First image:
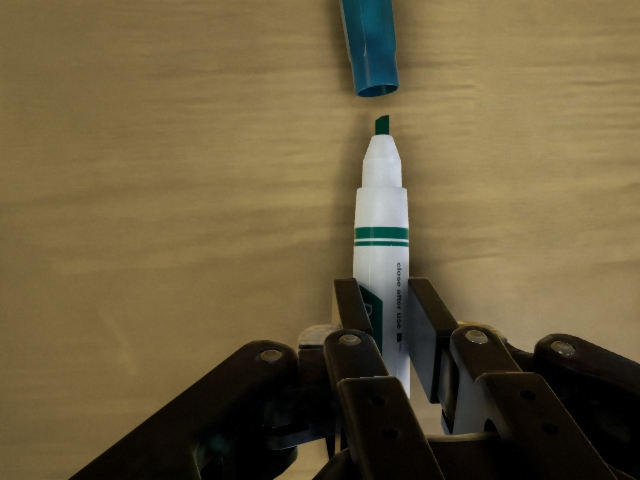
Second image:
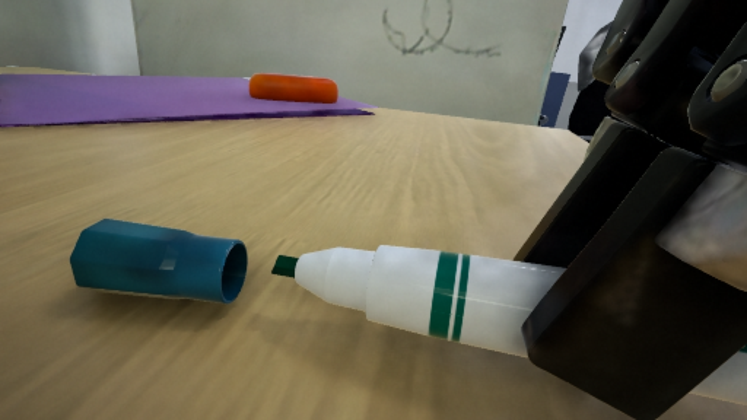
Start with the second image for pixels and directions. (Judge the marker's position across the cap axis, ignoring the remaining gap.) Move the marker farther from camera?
Yes
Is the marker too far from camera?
No
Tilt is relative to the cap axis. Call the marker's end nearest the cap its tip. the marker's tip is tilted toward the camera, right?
no
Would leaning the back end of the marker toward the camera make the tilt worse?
Yes
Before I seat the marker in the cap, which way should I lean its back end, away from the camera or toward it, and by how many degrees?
Away from the camera, by 9 degrees.
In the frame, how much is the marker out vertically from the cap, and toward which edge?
2.4 mm, toward the top edge
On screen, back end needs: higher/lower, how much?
Higher, 3°
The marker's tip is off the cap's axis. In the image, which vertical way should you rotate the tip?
Down
